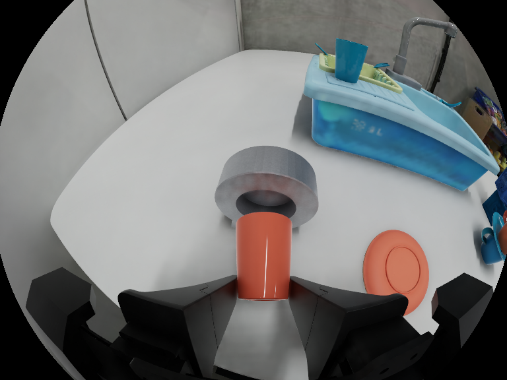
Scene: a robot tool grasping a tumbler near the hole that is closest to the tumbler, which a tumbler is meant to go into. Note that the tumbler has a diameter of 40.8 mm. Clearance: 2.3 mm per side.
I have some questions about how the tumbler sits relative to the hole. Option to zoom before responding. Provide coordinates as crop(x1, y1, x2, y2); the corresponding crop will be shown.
crop(200, 150, 390, 340)
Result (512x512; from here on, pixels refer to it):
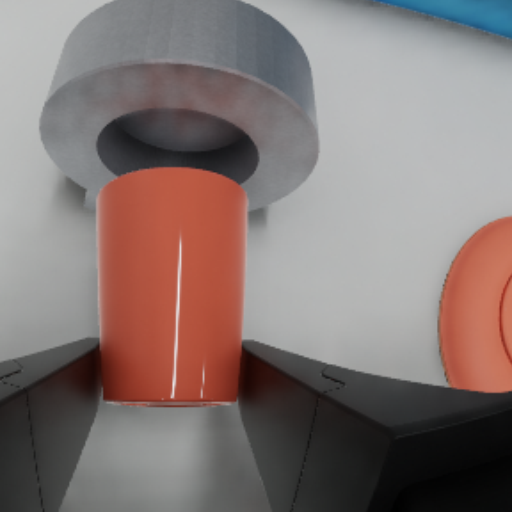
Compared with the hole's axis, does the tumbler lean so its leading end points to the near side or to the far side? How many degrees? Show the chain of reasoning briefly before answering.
If it were straight, the tumbler would be seen about 64° from end-on
It's seen about 64° from end-on
Its tail end leans 64 - 64 = 0°
Answer: 0°
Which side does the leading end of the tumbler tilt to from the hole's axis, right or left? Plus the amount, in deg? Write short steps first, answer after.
Leading end at (172, 204)
50 mm back along its center line: (170, 392)
If it were straight, that would be at (148, 390)
The difference has a component of 21.6 px right
At about 4.31 px/mm, that's 21.6 / 4.31 = 5.0 mm
Its tail end leans asin(5.0 / 50) = 6° that way, so its leading end points left
Answer: left, 6°
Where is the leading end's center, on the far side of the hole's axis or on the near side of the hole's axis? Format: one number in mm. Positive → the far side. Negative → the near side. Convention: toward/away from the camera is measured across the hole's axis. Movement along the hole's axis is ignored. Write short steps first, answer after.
Leading end at (172, 204), hole at (177, 158)
Gap along the axis ≈ 12.6 mm
Pushed straight in, it lands at (176, 165)
Its miss has a component of 6.9 px to the far side
Scale that way ≈ 1.85 px/mm
Offset = 6.9 / 1.85 = 3.7 mm
Answer: 3.7
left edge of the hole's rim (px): (96, 148)
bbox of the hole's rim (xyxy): [96, 108, 258, 196]
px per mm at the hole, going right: 3.6
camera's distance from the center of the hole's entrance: 13.5 cm
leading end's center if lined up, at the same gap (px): (172, 198)
